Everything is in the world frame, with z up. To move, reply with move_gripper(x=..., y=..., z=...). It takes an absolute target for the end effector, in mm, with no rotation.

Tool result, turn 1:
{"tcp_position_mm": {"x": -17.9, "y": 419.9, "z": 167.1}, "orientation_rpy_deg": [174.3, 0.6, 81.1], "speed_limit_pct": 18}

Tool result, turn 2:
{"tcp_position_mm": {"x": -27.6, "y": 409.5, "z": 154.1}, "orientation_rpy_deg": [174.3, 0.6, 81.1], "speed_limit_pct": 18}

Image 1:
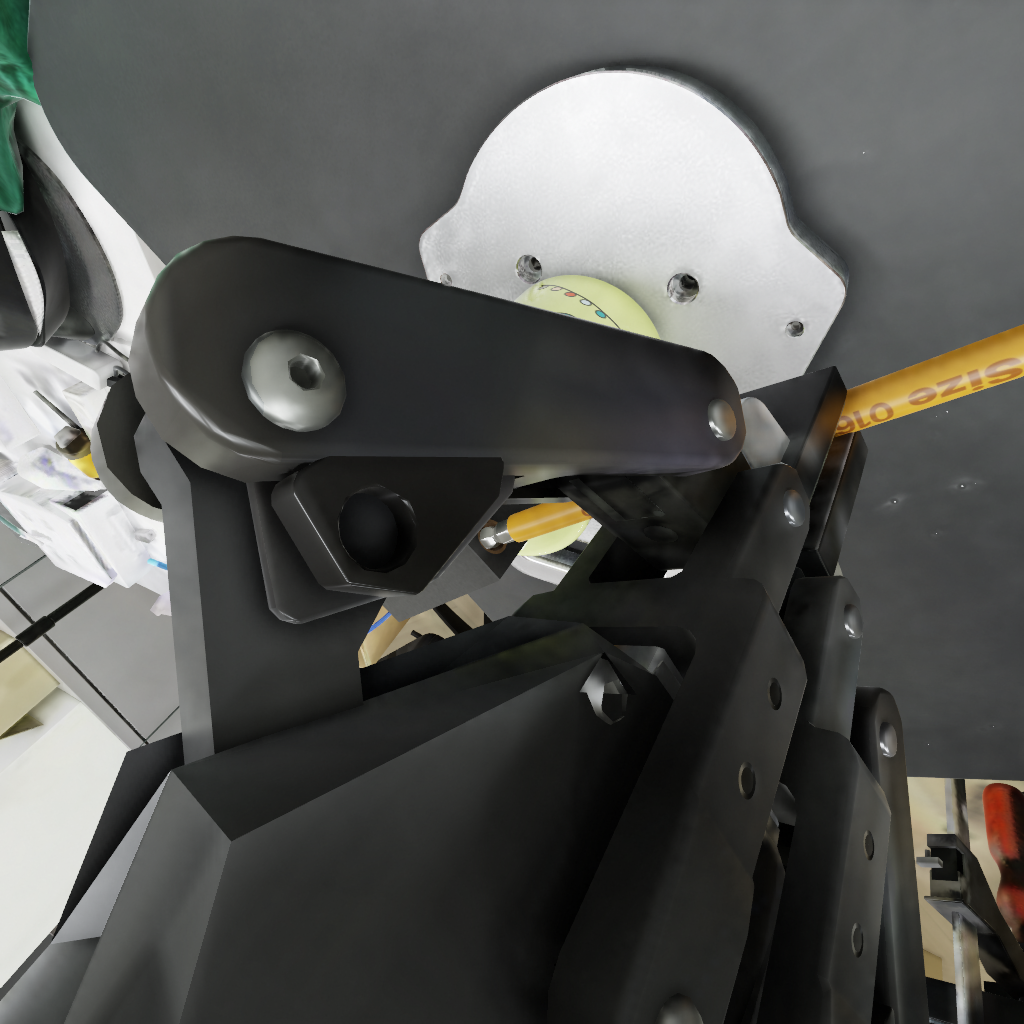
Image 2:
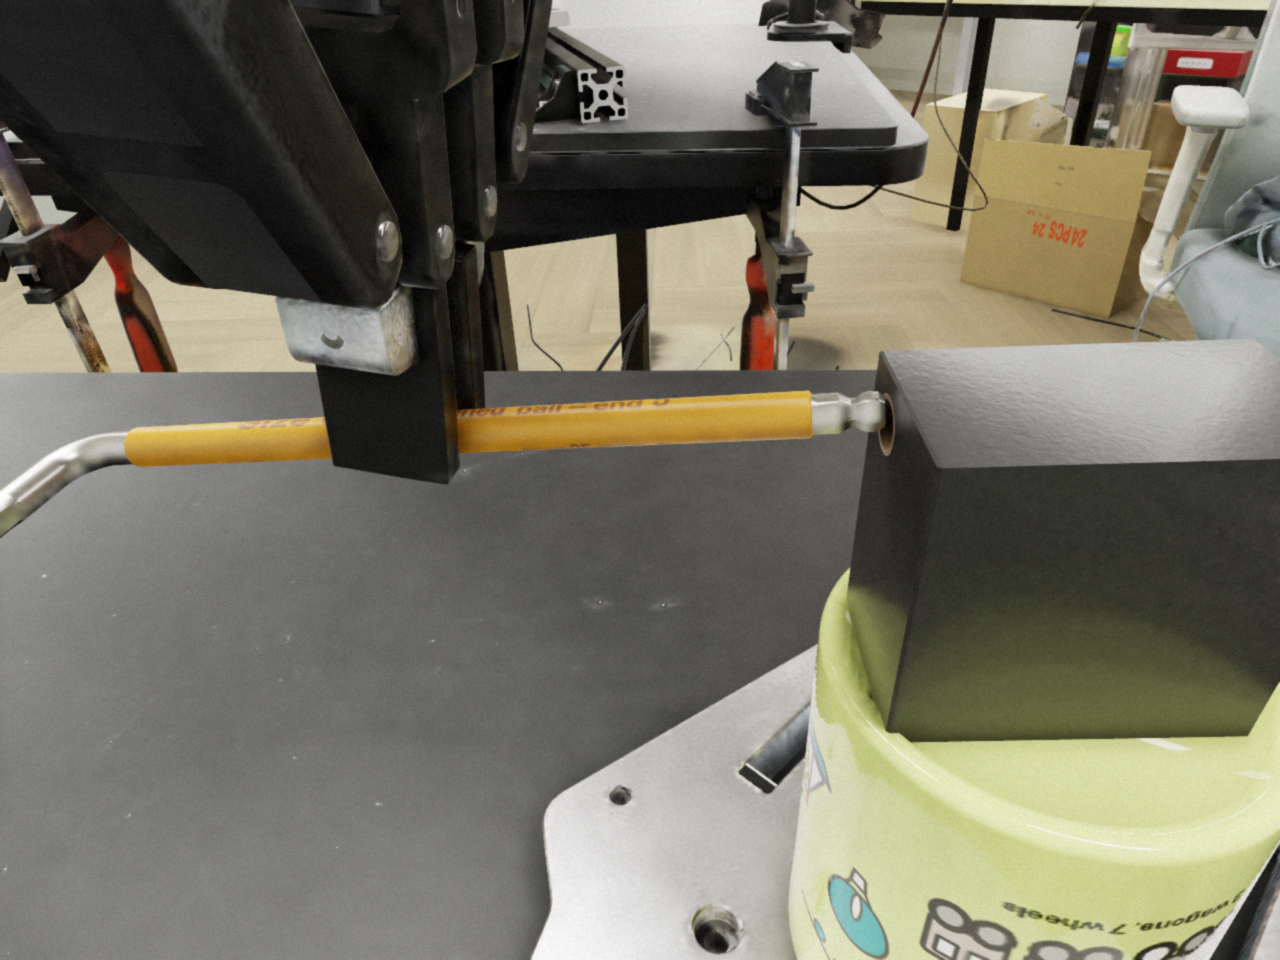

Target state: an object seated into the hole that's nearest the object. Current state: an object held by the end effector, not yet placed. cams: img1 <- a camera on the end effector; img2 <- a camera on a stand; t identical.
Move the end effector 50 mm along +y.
move_gripper(x=-27.6, y=459.5, z=154.1)
